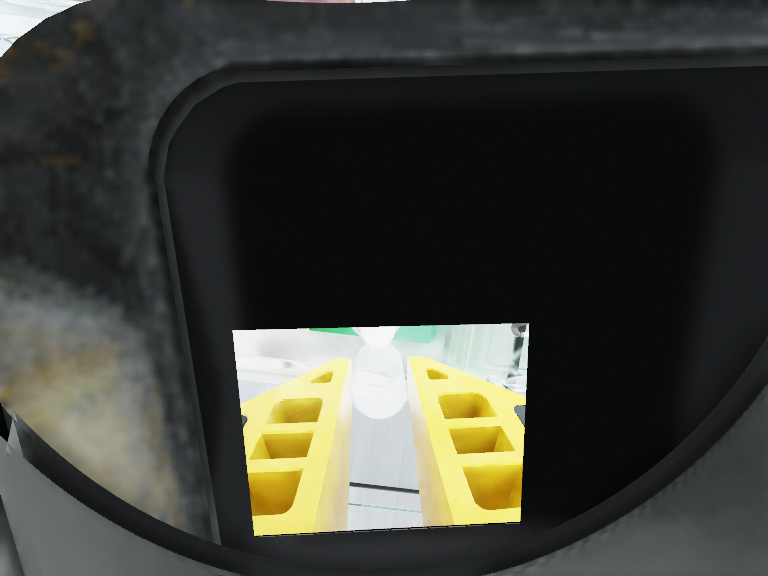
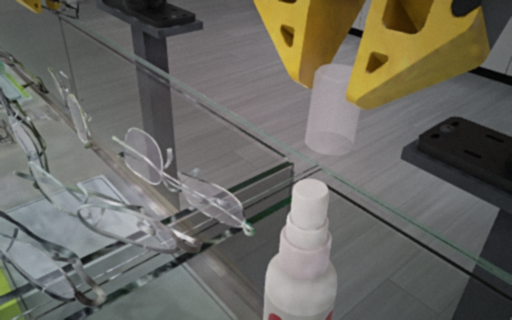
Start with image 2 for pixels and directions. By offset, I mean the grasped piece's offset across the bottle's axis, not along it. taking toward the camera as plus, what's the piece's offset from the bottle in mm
-6.8 mm

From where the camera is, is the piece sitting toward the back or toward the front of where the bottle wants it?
back

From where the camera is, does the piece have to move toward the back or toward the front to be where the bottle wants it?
front

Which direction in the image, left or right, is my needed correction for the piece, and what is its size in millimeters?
Left, 3.8 mm

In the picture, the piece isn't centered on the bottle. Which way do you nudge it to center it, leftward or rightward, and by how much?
Leftward, 3.8 mm

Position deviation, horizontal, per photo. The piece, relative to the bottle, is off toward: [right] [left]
Right

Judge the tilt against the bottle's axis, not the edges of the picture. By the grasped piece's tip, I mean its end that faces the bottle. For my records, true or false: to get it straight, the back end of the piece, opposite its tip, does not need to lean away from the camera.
True
